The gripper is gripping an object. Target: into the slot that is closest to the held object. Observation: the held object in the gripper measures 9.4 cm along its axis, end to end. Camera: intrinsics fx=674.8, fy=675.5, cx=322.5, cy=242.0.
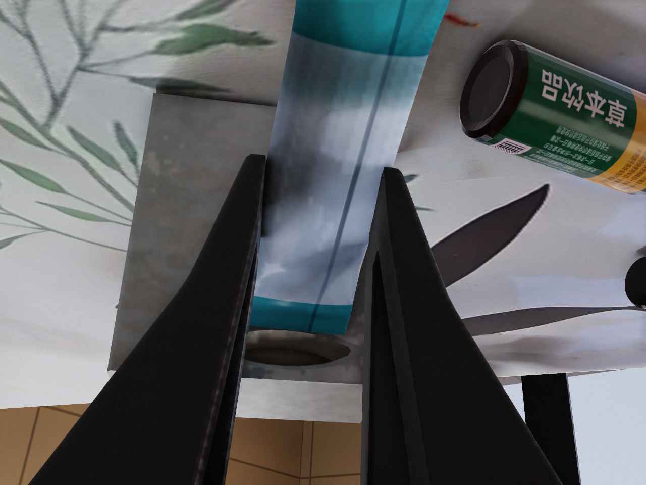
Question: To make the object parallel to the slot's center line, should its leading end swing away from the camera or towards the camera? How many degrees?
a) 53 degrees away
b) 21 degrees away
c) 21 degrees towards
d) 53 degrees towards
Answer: b
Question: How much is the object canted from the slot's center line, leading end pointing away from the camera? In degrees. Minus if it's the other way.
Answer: -21
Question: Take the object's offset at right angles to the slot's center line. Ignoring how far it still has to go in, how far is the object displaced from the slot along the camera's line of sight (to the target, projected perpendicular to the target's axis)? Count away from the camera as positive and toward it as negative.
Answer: +4.1 mm
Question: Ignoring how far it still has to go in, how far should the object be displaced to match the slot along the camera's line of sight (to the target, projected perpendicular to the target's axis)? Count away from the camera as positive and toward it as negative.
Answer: -4.1 mm
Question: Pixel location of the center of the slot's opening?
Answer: [284, 347]
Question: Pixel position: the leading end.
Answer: [289, 328]
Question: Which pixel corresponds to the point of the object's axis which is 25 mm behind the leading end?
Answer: [309, 247]
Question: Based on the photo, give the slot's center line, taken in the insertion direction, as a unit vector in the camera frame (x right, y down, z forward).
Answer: [-0.16, 0.47, 0.87]
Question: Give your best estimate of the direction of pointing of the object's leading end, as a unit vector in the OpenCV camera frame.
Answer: [-0.20, 0.74, 0.64]
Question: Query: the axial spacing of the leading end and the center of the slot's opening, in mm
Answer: 1.9
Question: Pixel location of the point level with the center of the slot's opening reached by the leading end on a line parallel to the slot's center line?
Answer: [288, 331]
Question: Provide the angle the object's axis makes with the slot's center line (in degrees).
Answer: 21
